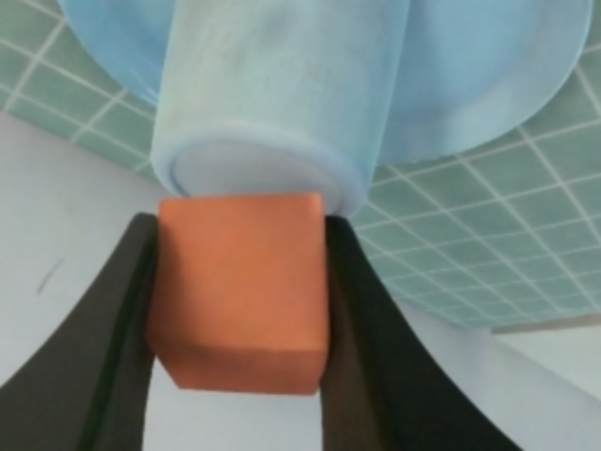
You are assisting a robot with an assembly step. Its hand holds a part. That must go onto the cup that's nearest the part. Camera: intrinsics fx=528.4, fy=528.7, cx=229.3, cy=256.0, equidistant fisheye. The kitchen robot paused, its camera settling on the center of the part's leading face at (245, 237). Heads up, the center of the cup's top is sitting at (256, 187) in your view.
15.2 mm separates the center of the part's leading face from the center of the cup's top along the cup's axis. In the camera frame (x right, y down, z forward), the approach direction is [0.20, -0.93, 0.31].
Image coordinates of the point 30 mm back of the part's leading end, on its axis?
(241, 358)
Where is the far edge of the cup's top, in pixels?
(248, 227)
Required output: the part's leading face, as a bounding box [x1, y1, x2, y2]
[156, 193, 323, 271]
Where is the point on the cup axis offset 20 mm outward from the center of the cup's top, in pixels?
(241, 260)
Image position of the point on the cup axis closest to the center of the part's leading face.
(245, 242)
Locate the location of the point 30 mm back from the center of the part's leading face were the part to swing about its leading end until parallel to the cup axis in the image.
(220, 361)
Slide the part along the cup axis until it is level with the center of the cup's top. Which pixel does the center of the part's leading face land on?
(257, 181)
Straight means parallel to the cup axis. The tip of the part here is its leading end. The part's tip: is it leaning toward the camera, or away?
away
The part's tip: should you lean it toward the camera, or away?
toward
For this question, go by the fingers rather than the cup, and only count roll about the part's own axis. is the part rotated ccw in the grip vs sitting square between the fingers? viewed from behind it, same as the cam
yes
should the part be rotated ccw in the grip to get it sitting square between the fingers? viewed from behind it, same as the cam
no
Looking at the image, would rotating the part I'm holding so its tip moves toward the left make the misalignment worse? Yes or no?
Yes
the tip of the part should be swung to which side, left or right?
right
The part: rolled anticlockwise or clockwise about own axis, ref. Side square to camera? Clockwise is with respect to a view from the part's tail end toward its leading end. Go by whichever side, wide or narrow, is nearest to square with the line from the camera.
Anticlockwise
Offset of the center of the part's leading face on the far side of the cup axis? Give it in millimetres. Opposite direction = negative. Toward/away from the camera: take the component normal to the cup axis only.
-4
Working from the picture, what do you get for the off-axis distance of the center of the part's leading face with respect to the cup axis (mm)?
4 mm
